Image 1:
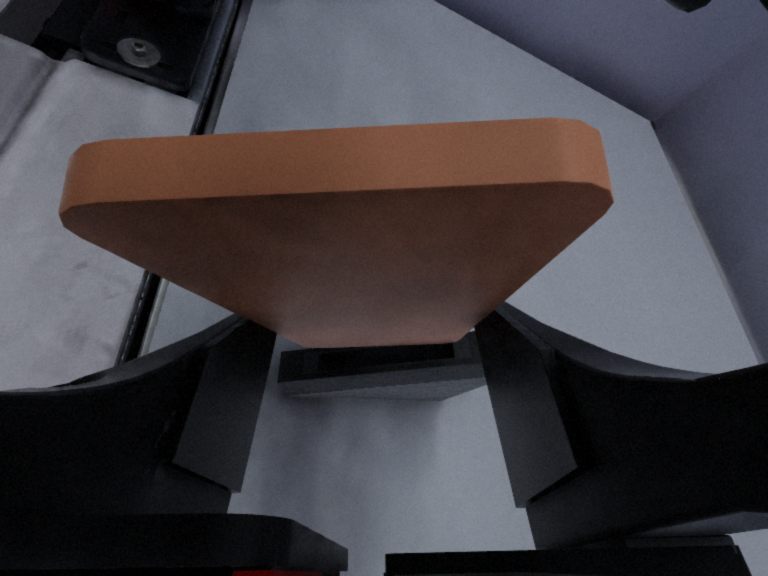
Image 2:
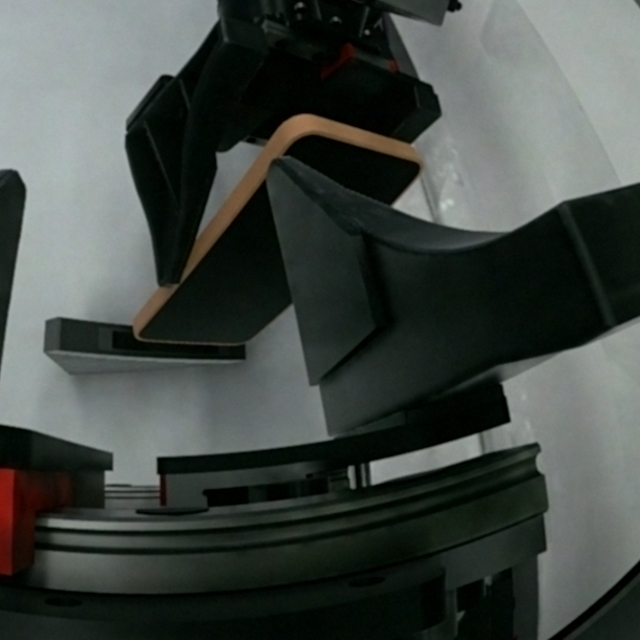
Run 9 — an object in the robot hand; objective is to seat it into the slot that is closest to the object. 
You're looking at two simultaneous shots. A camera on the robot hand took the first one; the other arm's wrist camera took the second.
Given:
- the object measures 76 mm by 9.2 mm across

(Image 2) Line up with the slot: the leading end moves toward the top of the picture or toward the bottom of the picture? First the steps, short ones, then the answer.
Leading end at [189, 337], slot at [169, 343]
Gap along the axis ≈ 24.9 mm
Pushed straight in, it lands at [166, 341]
Its miss has a component of 2.8 px toward the top of the picture
Scale that way ≈ 1.59 px/mm
Offset = 2.8 / 1.59 = 1.8 mm
Answer: Down

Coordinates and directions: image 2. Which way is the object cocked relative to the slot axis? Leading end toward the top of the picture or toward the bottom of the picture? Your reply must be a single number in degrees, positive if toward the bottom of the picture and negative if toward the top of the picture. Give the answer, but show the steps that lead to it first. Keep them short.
Leading end at [189, 337]
50 mm back along its center line: [233, 293]
If it were straight, that would be at [247, 325]
The difference has a component of 34.5 px toward the top of the picture
At about 1.94 px/mm, that's 34.5 / 1.94 = 17.8 mm
Its tail end leans asin(17.8 / 50) = 21° that way, so its leading end points toward the bottom of the picture
Answer: 21

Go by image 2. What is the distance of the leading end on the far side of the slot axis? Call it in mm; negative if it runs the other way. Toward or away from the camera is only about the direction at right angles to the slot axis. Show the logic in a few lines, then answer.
Image 2: leading end at [189, 337], slot at [169, 343]
Image 1: leading end at [380, 337], slot at [384, 355]
Let g be the gap along the axis, d the offset away from image 2's camera, and s the offset downward in image 2
s ≈ -1.8 mm
In image 2 it looks 12.3 mm out along the axis: 0.56 g + 0.83 d = 12.3
In image 1 it looks 1.6 mm across the axis (right is positive): -0.99 d + 0.11 s = 1.6
Solving: g = 24.7 mm, d = -1.8 mm
Answer: -1.8

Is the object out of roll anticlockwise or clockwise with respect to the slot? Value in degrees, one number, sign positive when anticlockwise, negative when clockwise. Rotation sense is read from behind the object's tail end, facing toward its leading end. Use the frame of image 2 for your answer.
-2

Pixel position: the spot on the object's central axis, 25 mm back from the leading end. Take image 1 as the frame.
[378, 329]

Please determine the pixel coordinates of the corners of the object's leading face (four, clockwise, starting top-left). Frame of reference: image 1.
[316, 330], [444, 326], [445, 343], [316, 348]

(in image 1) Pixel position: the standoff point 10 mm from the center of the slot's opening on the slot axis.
[381, 347]

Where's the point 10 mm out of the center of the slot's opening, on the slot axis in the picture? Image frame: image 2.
[178, 342]

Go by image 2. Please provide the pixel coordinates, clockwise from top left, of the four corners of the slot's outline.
[112, 330], [218, 338], [219, 354], [112, 348]

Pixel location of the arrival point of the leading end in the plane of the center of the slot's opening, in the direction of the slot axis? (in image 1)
[388, 357]

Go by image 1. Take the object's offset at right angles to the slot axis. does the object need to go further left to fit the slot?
yes
